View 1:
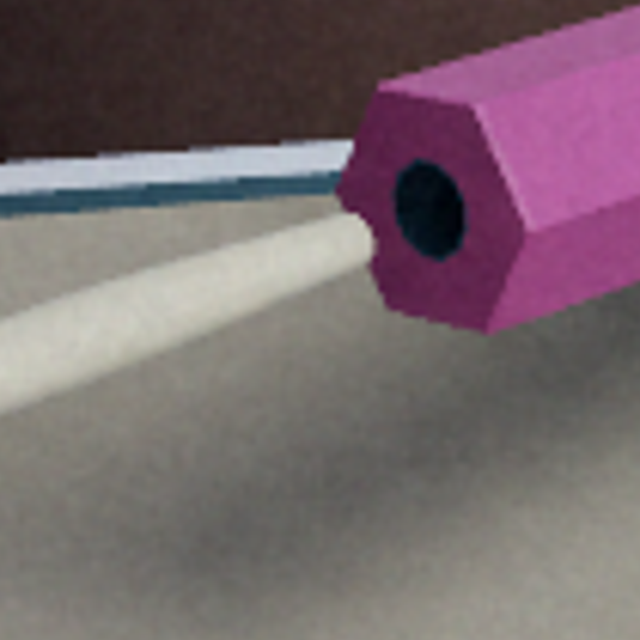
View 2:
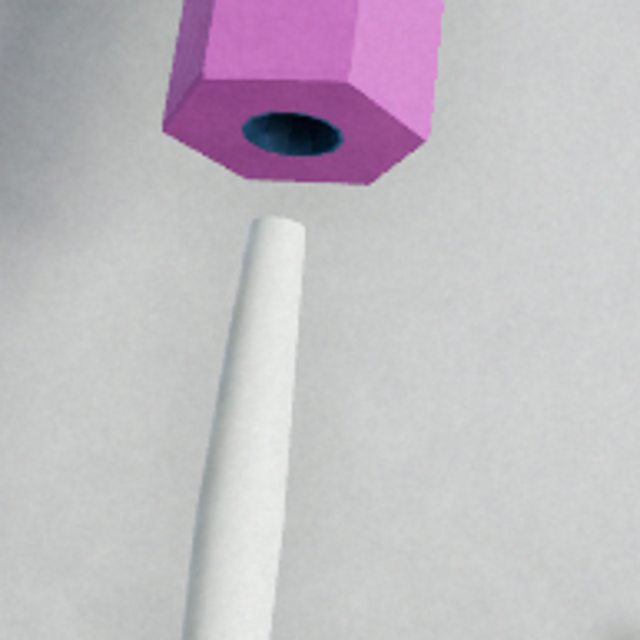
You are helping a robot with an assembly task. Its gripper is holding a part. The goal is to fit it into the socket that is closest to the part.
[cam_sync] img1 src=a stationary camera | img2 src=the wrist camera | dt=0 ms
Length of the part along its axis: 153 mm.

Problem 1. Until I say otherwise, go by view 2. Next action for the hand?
It's lined up and straight, so slide it straight in.

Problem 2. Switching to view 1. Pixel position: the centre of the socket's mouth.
[429, 210]

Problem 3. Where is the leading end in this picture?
[358, 237]

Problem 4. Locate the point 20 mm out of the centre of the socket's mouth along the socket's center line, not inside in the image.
[177, 293]

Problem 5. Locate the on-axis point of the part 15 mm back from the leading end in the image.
[164, 307]

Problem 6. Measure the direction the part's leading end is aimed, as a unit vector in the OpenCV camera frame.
[0.65, -0.24, 0.72]

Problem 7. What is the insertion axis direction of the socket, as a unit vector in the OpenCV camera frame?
[0.64, -0.22, 0.73]

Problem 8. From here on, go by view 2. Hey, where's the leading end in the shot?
[278, 220]

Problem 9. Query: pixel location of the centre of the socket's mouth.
[292, 134]

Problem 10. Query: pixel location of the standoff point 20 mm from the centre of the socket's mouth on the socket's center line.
[251, 454]

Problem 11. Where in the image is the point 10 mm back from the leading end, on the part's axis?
[256, 382]

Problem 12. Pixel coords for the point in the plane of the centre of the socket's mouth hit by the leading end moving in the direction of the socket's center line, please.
[289, 137]

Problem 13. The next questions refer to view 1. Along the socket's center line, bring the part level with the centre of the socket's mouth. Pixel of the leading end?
[427, 215]
